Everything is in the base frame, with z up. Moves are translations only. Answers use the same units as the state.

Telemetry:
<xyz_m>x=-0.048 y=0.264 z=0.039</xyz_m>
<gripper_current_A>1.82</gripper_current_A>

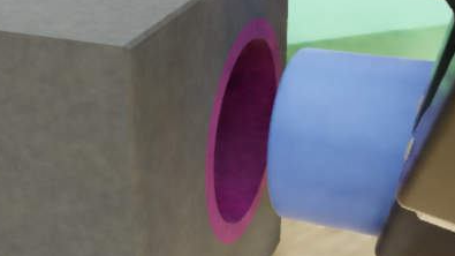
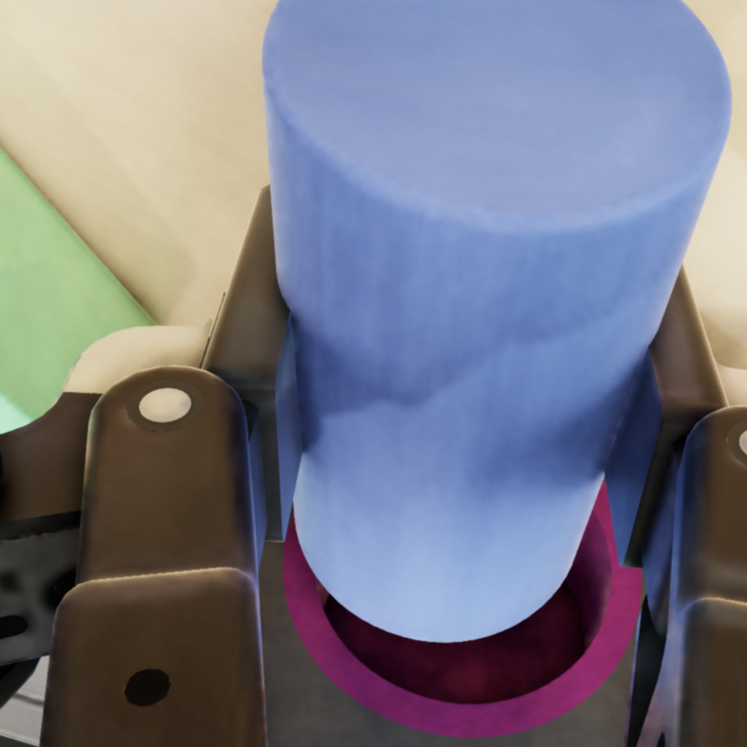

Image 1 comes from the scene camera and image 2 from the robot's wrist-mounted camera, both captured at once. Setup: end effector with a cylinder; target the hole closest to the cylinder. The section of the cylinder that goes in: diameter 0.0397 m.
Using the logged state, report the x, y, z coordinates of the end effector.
x=-0.048 y=0.264 z=0.039
